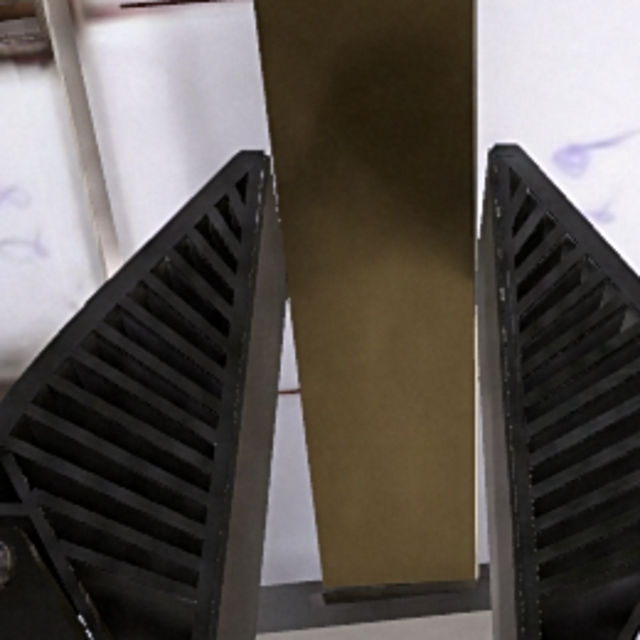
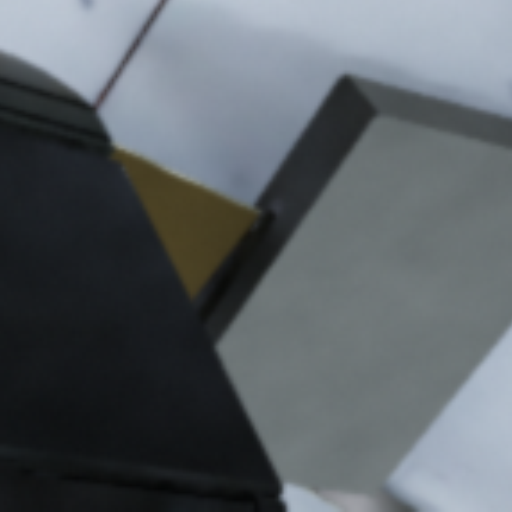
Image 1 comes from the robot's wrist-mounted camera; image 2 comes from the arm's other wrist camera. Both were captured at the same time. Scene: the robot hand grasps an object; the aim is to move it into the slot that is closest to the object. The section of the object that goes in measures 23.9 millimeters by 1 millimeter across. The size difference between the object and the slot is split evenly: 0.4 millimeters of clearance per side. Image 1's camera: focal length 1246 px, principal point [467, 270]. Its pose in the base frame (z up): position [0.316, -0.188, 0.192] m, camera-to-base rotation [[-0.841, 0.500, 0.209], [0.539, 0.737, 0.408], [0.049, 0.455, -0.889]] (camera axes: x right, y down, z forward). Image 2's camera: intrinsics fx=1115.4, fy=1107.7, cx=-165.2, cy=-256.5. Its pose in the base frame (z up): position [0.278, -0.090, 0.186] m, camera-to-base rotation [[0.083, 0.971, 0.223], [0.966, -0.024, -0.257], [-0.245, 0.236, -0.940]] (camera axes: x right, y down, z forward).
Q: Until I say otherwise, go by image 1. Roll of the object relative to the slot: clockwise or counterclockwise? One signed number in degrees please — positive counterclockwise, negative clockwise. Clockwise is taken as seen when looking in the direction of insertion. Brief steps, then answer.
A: Across its leading end, its midline runs from [323, 586] to [478, 577]
Matched to the slot, that would run from [323, 586] to [478, 576]
So it's rolled about 0°
Answer: 0
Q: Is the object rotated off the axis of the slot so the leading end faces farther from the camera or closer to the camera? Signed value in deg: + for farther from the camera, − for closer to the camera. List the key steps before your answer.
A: Leading end at [401, 581]
50 mm back along its center line: [386, 331]
If it were straight, that would be at [358, 405]
The difference has a component of 71.7 px farther from the camera
At about 6.51 px/mm, that's 71.7 / 6.51 = 11.0 mm
Its tail end leans asin(11.0 / 50) = 13° that way, so its leading end points closer to the camera
Answer: -13
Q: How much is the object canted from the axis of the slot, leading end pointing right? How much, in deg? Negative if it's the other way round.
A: -7
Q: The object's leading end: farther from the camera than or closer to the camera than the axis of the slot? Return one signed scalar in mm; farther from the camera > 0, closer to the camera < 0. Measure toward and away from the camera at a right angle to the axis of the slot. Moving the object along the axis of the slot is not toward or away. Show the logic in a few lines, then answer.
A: Image 1: leading end at [401, 581], slot at [401, 590]
Image 2: leading end at [213, 270], slot at [229, 276]
Let g be the gap along the axis, d the offset away from image 1's camera, and s the offset to the right in image 1
s ≈ 0.3 mm
In image 1 it looks 1.4 mm out along the axis: 0.43 g + 0.9 d = 1.4
In image 2 it looks 2.1 mm out along the axis: 0.78 g + 0.53 d - 0.33 s = 2.1
Solving: g = 2.6 mm, d = 0.3 mm
Answer: 0.3
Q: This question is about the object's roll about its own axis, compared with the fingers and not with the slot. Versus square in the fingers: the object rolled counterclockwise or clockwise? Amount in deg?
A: 2° counterclockwise
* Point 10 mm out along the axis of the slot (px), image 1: [394, 562]
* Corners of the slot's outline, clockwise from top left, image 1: [322, 593], [480, 577], [481, 588], [322, 604]
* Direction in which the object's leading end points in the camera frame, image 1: [0.01, 0.80, 0.60]
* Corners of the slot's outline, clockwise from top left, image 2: [269, 206], [276, 216], [190, 343], [184, 332]
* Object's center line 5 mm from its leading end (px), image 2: [182, 255]
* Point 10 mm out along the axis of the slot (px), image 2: [169, 264]
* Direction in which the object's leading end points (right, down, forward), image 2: [0.89, 0.44, 0.06]
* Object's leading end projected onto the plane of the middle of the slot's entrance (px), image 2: [228, 273]
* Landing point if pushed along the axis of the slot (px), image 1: [402, 588]
